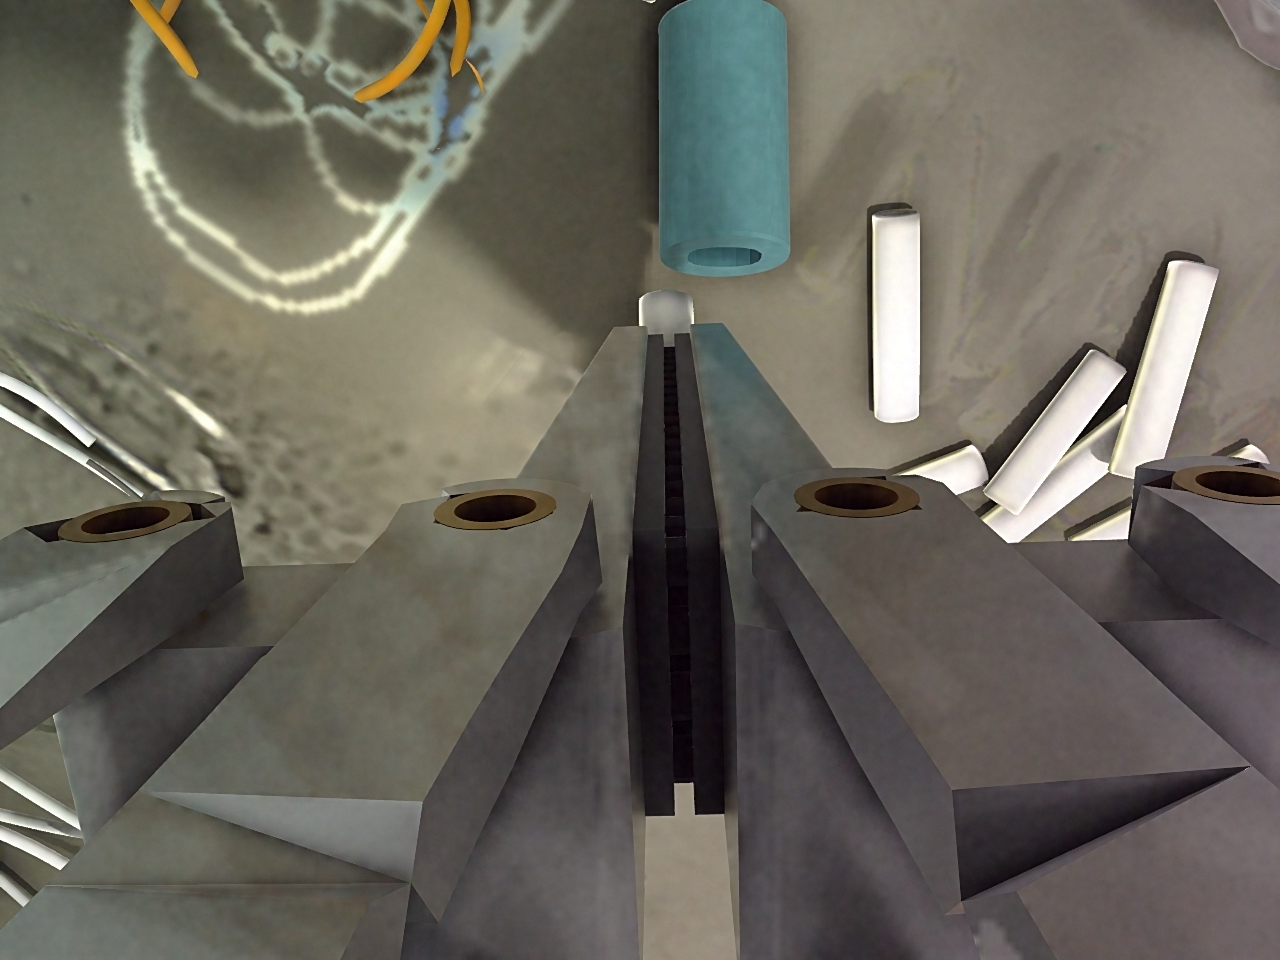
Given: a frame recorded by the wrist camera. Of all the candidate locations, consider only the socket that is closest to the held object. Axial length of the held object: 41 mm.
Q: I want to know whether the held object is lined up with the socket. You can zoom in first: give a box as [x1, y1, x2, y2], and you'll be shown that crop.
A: [590, 180, 860, 450]
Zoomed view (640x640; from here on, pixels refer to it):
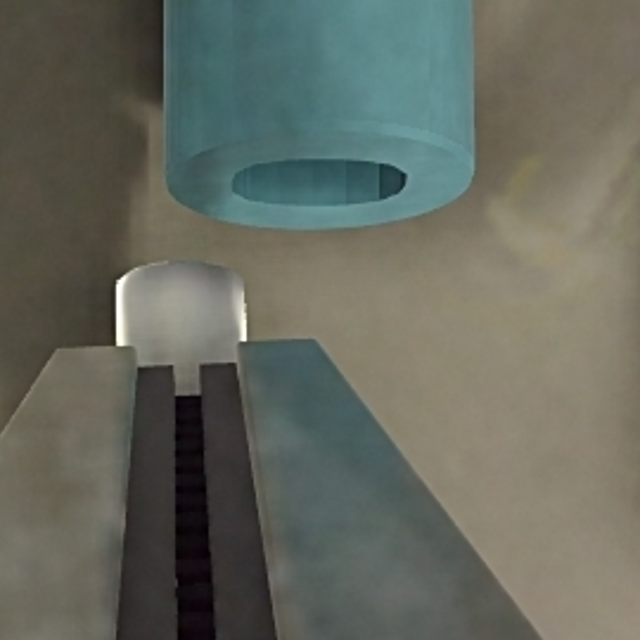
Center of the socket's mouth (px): (318, 183)
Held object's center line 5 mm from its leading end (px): (182, 355)
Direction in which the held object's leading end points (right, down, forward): [-0.03, -0.94, 0.35]
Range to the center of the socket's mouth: 14.8 cm
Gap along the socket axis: 5 mm
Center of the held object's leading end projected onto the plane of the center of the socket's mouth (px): (179, 207)

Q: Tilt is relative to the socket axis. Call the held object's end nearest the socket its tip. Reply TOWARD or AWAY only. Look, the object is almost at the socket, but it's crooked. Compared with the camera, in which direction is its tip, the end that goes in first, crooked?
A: AWAY

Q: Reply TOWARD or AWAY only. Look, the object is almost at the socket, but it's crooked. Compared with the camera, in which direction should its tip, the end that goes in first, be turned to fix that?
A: TOWARD

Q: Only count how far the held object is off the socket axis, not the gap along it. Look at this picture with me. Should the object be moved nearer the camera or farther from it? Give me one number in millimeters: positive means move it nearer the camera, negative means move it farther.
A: +4 mm

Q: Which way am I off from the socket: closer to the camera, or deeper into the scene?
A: Deeper into the scene.

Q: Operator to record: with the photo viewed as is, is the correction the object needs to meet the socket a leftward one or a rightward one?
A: Rightward

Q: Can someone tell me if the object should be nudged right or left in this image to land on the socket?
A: It should be nudged right.

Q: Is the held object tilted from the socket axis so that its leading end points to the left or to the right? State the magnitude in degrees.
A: Left, 2.4°
